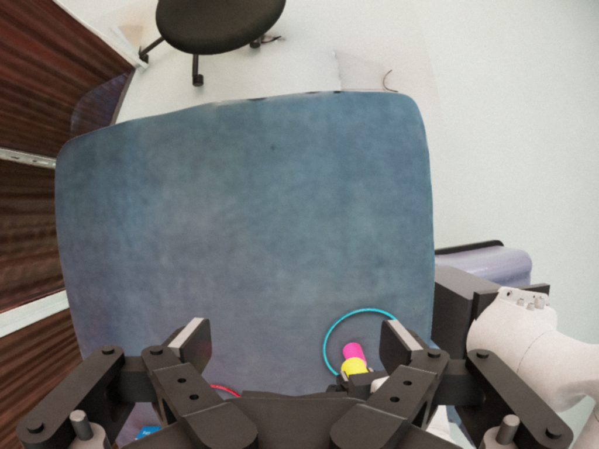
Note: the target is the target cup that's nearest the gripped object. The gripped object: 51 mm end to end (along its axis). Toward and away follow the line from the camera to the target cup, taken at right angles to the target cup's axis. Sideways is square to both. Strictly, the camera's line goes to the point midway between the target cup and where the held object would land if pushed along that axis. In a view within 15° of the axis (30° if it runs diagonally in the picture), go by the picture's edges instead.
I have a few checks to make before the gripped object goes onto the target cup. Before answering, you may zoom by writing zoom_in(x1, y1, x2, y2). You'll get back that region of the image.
zoom_in(310, 320, 410, 420)
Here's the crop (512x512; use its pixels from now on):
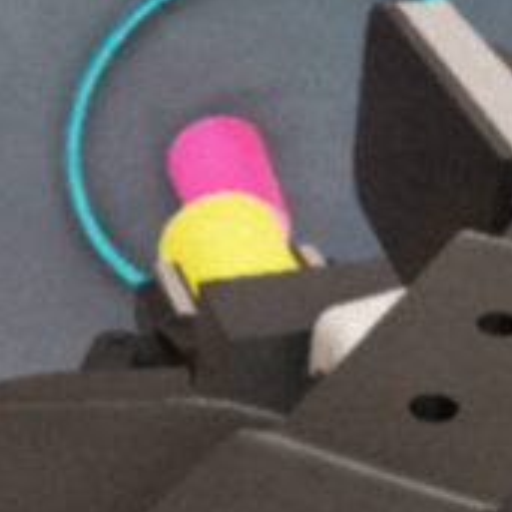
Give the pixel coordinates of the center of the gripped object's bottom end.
(219, 244)
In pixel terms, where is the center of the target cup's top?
(246, 237)
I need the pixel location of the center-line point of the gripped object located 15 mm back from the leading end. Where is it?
(230, 269)
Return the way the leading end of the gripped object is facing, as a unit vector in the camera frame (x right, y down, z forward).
[-0.07, -0.06, 1.00]
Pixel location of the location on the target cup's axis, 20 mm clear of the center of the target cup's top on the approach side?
(258, 270)
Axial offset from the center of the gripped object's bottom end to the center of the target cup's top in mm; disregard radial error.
2.6 mm
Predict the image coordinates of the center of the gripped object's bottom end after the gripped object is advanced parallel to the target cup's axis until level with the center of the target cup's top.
(217, 240)
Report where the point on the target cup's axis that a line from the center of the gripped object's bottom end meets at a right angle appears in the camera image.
(247, 241)
